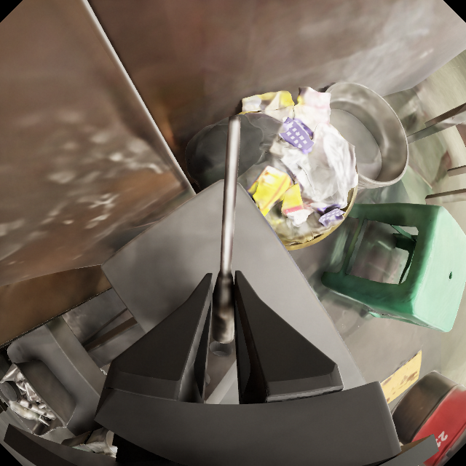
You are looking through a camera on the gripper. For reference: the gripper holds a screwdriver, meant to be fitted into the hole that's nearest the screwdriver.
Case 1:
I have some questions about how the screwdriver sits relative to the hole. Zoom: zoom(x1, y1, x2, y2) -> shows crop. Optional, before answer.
zoom(160, 260, 290, 390)
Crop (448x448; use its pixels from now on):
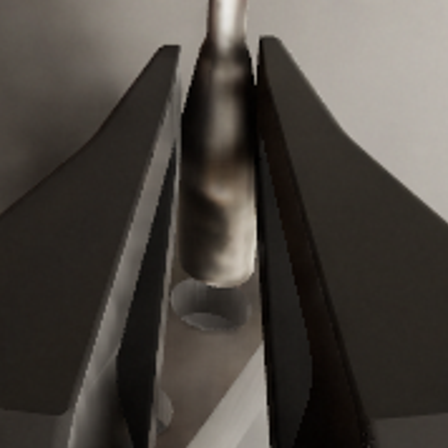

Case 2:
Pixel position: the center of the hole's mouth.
(210, 303)

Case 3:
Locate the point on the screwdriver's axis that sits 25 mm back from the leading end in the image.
(220, 163)

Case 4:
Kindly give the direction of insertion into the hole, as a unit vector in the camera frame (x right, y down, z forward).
[-0.06, 0.95, 0.31]

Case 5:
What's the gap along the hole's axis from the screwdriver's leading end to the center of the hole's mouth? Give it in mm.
6.6 mm

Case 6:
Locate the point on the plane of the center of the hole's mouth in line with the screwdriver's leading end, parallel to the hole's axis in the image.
(213, 285)

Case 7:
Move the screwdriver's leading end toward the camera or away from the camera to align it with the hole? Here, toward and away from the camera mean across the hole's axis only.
toward

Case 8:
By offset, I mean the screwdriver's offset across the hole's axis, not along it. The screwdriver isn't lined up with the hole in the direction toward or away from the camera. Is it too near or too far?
Too far

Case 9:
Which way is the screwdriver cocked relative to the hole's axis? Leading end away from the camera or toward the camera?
away

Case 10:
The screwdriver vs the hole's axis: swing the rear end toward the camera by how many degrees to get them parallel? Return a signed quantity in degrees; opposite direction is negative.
-3

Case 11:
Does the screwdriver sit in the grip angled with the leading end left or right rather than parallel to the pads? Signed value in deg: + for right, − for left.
-1
